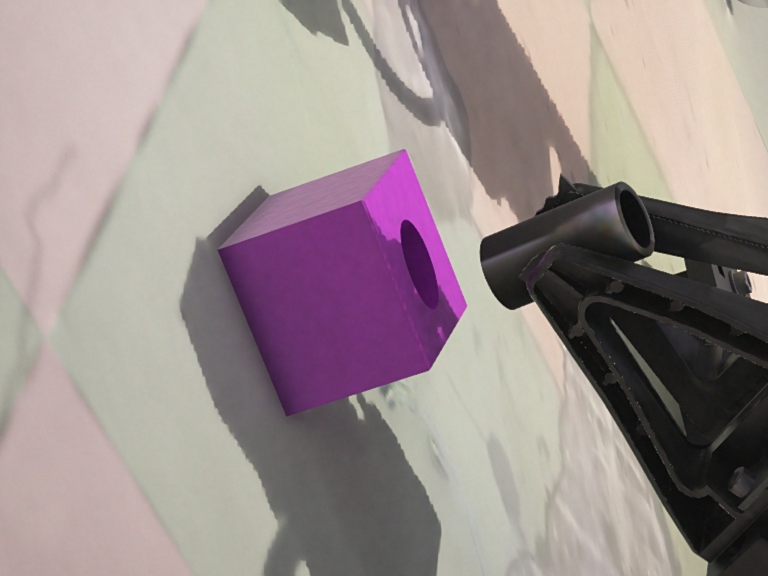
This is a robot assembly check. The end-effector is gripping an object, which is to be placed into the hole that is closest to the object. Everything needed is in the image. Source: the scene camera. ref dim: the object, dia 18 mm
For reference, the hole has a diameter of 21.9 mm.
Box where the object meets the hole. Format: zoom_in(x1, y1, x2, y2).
zoom_in(290, 20, 730, 460)
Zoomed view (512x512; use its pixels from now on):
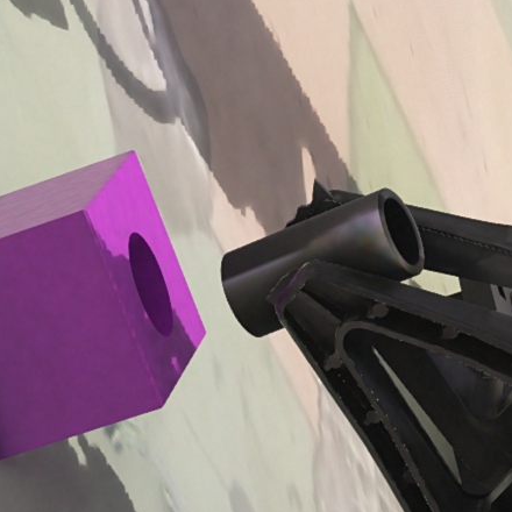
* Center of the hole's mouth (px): [150, 284]
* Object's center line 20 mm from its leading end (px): [331, 259]
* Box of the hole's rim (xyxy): [128, 232, 173, 337]
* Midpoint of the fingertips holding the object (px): [301, 247]
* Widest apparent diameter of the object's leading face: 91 px
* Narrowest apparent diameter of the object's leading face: 35 px
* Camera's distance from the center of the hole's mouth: 61.6 cm
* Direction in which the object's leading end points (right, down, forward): [-0.84, 0.34, 0.43]
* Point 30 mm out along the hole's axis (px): [290, 237]
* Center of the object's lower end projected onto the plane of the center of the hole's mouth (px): [161, 322]
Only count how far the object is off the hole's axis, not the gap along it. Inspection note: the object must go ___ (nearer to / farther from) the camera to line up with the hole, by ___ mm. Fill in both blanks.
Farther from, 2 mm
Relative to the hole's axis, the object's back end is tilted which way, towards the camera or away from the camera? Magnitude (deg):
9 degrees towards
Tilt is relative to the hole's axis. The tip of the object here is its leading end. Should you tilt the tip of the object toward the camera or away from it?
toward
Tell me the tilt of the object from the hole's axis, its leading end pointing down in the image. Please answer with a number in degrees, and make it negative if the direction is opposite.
+3
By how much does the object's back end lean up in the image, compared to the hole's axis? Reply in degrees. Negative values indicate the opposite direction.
+3
